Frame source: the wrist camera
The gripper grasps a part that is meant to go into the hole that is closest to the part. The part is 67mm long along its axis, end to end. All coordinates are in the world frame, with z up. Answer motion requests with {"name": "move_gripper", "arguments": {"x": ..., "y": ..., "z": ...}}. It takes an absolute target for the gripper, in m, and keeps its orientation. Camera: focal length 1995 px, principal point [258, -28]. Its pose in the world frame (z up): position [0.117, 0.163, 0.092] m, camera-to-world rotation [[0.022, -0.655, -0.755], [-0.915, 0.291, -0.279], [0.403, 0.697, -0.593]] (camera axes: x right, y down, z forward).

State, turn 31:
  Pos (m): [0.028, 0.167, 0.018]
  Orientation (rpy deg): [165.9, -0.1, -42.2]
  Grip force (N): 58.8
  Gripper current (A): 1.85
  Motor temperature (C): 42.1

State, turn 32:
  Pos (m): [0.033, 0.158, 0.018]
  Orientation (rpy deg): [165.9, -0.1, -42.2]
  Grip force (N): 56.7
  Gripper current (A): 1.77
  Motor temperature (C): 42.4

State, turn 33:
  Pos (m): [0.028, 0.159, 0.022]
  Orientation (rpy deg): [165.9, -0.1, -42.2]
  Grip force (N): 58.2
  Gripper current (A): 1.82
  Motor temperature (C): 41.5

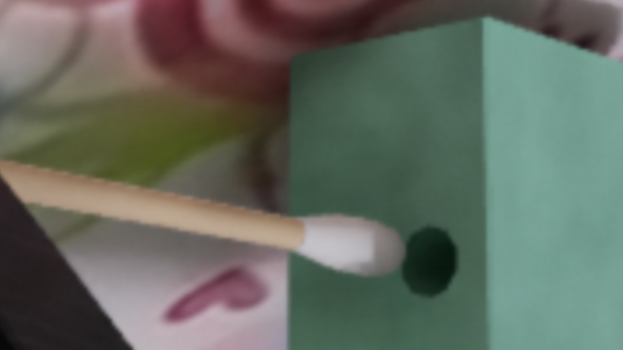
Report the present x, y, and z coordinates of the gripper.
[0.028, 0.159, 0.022]
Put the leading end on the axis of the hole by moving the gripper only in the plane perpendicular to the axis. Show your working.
Now at [0.028, 0.159, 0.022]
Move by [0.001, -0.001, 0.002]
x: 0.028 + 0.001 = 0.029
y: 0.159 - 0.001 = 0.158
z: 0.022 + 0.002 = 0.024
So: {"name": "move_gripper", "arguments": {"x": 0.029, "y": 0.158, "z": 0.024}}
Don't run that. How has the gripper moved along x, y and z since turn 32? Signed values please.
[-0.005, 0.001, 0.004]
